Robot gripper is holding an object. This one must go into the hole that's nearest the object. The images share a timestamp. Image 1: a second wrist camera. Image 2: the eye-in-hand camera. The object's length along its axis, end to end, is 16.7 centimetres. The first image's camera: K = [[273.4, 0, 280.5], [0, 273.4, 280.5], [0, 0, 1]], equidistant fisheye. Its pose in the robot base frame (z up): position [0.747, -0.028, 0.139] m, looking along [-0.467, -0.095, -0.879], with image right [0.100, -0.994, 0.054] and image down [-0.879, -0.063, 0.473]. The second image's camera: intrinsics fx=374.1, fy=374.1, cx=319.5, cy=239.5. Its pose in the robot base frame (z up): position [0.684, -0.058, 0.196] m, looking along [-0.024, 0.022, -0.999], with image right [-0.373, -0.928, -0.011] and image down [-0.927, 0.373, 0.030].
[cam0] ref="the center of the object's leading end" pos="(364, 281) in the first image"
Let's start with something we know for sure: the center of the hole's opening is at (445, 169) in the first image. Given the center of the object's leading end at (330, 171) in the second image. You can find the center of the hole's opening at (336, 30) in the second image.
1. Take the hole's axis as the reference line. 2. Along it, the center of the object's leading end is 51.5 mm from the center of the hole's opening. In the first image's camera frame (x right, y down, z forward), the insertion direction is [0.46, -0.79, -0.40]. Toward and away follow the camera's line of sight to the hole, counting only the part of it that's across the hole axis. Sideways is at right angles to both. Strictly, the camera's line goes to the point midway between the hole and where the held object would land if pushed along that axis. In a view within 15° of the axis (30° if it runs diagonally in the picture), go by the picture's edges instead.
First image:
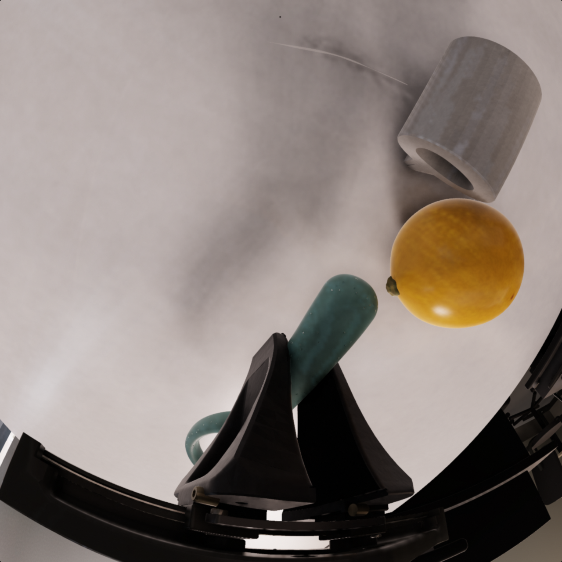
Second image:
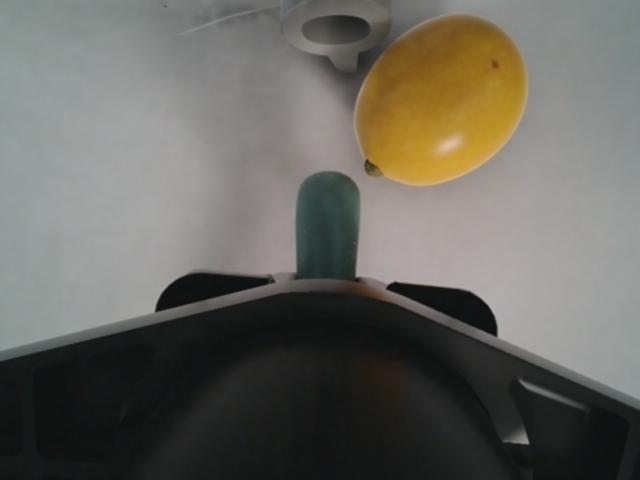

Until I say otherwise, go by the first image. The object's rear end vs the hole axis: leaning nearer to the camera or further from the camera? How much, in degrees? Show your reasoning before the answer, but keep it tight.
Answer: If it were straight, the object would be seen about 104° from end-on
It's seen about 99° from end-on
Its rear end leans 104 - 99 = 5° nearer to the camera, so its leading end points further from the camera
So: Nearer, 5°
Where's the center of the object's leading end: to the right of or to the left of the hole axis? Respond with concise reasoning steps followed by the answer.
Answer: Leading end at (364, 281), hole at (445, 169)
Gap along the axis ≈ 51.5 mm
Pushed straight in, it lands at (438, 165)
Its miss has a component of 8.4 px to the left
Scale that way ≈ 2.82 px/mm
Offset = 8.4 / 2.82 = 3.0 mm
So: Left
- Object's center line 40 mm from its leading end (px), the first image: (306, 355)
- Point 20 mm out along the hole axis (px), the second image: (336, 85)
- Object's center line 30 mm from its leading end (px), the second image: (325, 250)
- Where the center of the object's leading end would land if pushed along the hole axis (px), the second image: (330, 34)
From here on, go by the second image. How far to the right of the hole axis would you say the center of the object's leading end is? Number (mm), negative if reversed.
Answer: -2.1
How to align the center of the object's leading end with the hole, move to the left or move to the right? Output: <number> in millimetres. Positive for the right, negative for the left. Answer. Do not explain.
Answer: +2.1
